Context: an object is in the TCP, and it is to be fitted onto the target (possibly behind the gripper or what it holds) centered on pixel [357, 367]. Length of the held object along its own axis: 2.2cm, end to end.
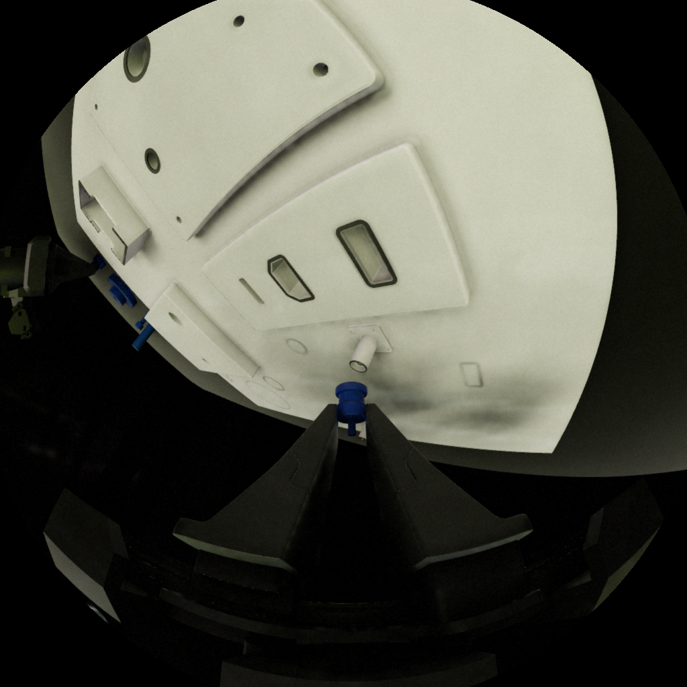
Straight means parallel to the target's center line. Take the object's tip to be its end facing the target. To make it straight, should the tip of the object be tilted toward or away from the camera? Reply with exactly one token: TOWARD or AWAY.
TOWARD

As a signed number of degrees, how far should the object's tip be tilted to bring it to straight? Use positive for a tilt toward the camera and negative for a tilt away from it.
+5°

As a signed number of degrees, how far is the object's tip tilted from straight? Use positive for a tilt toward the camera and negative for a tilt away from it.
-5°

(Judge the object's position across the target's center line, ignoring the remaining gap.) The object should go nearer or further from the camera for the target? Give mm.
Nearer, 8.5 mm.

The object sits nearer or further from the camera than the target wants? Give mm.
Further, 8.5 mm.

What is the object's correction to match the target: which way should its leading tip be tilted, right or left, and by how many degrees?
Right, 22 degrees

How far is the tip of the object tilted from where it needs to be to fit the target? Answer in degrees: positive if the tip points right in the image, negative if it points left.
-22°
